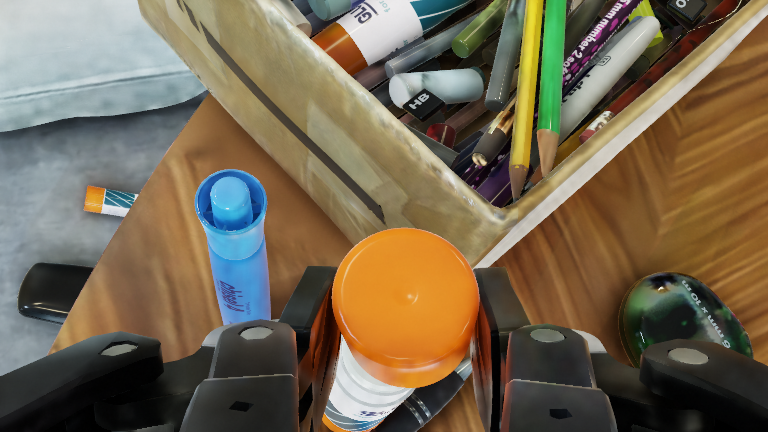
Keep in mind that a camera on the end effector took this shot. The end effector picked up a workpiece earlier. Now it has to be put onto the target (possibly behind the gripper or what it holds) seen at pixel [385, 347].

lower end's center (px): (407, 324)
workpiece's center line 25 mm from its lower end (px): (408, 294)
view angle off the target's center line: 15°
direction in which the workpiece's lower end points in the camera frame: [0.03, 0.37, 0.93]
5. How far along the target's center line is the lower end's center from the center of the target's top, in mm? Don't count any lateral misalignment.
Unclear when looking along the axis: about 25 to 44 mm. A look from the side would help.
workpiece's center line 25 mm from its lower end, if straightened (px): (431, 291)
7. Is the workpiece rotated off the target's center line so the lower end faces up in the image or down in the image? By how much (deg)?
up, 1°
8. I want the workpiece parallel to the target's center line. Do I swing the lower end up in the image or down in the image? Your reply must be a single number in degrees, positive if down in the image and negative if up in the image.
1
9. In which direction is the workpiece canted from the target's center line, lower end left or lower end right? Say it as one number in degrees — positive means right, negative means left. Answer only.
10
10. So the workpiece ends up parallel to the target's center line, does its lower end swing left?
yes
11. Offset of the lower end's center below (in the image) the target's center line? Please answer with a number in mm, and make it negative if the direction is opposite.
2.3
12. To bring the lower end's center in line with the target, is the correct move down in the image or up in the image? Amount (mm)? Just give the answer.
up, 2.3 mm
